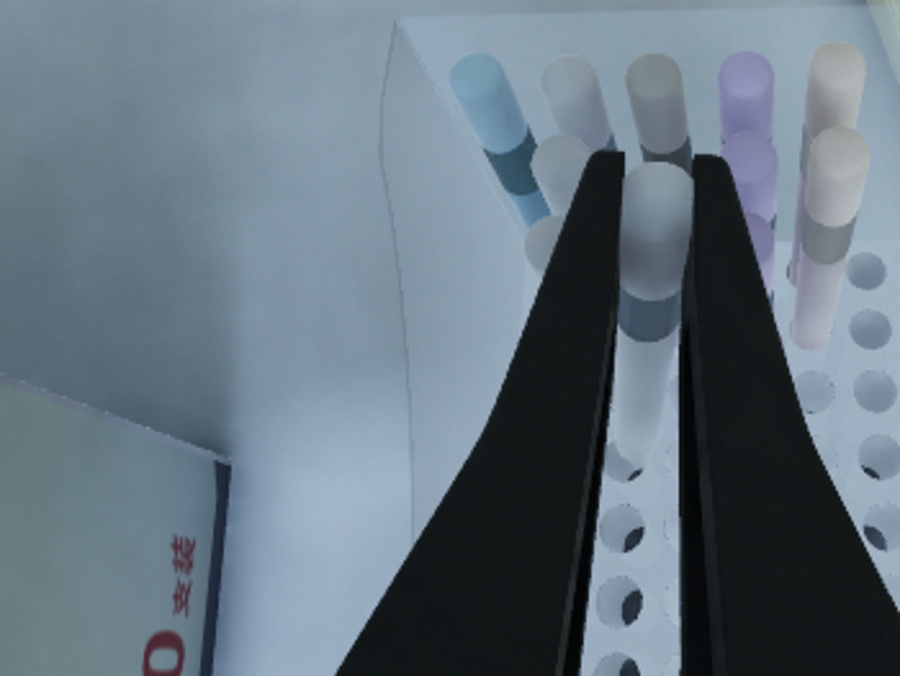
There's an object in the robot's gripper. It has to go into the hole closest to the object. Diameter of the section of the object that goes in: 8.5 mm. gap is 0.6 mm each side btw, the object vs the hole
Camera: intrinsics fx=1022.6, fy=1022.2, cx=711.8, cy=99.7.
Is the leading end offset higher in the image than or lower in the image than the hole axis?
higher
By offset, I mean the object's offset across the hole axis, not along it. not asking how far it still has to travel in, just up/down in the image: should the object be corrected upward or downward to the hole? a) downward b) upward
a
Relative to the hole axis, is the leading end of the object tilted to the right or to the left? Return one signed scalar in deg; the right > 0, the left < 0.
-7
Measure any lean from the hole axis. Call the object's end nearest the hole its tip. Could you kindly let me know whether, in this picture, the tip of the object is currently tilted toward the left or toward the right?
The tip is tilted toward the left.
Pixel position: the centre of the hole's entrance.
[624, 458]
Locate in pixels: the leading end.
[636, 442]
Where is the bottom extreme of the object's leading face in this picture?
[635, 463]
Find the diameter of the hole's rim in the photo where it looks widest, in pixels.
48 px
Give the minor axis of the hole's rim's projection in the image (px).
44 px
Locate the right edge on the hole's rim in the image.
[646, 458]
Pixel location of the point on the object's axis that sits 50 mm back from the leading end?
[640, 391]
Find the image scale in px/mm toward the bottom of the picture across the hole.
4.9
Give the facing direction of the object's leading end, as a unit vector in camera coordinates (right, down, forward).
[-0.08, 0.47, 0.88]
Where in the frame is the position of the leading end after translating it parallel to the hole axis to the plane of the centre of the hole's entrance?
[637, 444]
